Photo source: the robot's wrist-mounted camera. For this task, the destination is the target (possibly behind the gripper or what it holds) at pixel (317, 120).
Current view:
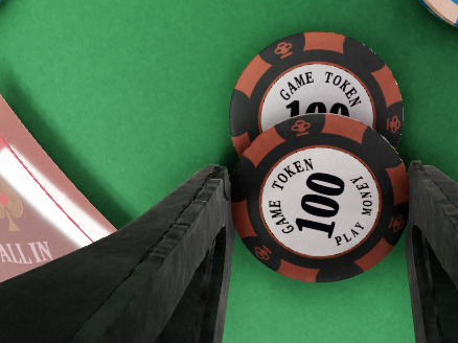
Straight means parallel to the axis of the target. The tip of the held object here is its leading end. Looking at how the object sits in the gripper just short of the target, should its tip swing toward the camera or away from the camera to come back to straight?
Its tip should swing 6° toward the camera.
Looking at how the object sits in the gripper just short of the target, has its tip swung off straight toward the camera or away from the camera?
Its tip has swung 6° away from the camera.
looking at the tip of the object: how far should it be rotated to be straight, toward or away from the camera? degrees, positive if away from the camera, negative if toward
-6°
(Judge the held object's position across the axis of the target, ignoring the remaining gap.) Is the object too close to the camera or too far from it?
Too far
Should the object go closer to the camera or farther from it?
Closer
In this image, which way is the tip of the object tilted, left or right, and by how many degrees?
Right, 3 degrees
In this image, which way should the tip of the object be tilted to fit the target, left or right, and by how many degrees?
Left, 3 degrees
